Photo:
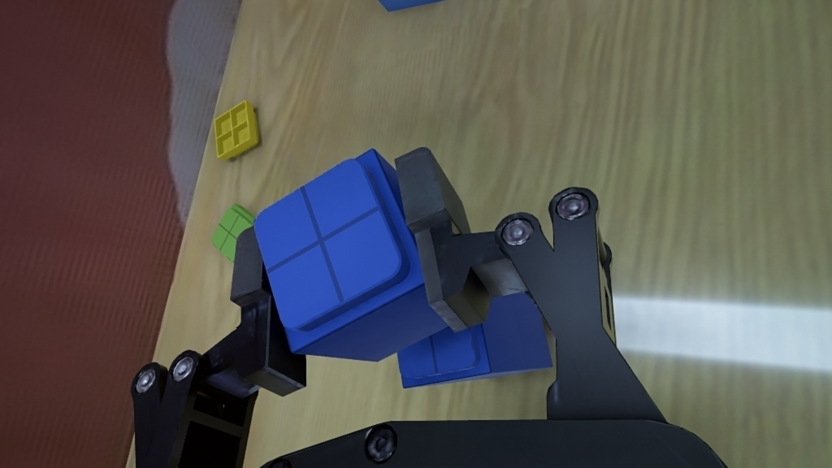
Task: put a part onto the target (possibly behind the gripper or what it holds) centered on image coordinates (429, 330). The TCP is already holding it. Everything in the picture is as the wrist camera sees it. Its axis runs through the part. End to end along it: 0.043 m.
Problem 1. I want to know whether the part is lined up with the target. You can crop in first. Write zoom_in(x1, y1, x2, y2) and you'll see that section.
zoom_in(190, 118, 540, 468)
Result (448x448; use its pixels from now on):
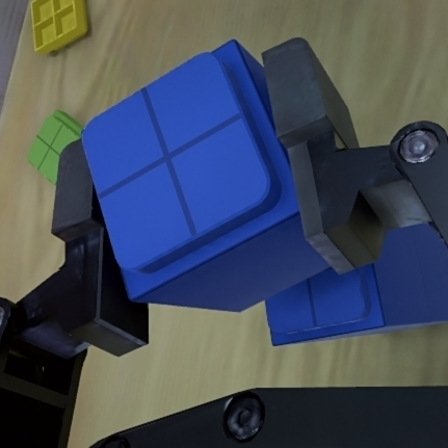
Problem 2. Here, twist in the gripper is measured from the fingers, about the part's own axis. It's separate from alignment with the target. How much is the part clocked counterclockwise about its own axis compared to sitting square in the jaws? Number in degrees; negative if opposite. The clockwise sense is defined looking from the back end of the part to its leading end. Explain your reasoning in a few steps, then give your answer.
Across its leading end, its midline runs from [212, 244] to [341, 175]
Square in the fingers, that would run from [210, 237] to [344, 183]
So it's rolled about 6° counterclockwise
Answer: 6
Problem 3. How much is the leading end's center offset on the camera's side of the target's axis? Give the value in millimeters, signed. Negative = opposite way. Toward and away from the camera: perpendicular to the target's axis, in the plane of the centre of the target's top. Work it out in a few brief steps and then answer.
Leading end at [275, 210], target at [306, 272]
Gap along the axis ≈ 26.9 mm
Pushed straight on, it lands at [329, 224]
Its miss has a component of 16.0 px towards the camera
Scale that way ≈ 3.64 px/mm
Offset = 16.0 / 3.64 = 4.4 mm
Answer: 4.4
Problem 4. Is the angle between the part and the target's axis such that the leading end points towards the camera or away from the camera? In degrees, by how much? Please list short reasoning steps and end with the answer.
Leading end at [275, 210]
30 mm back along its center line: [208, 177]
If it were straight, that would be at [187, 189]
The difference has a component of 18.0 px towards the camera
At about 4.73 px/mm, that's 18.0 / 4.73 = 3.8 mm
Its back end leans asin(3.8 / 30) = 7° that way, so its leading end points away from the camera
Answer: Away, 7 degrees
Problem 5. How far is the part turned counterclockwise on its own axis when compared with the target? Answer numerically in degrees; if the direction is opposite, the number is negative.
15
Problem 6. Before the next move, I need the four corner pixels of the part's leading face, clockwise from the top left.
[189, 181], [311, 113], [374, 245], [237, 313]
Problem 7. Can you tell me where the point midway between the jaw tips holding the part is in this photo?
[204, 136]
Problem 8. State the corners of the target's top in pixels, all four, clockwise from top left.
[253, 231], [345, 206], [367, 319], [268, 337]
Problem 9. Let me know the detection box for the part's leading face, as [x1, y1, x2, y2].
[189, 113, 374, 313]
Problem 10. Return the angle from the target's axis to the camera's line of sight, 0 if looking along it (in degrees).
27 degrees
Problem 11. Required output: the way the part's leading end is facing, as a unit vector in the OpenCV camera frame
[0.35, 0.27, 0.89]
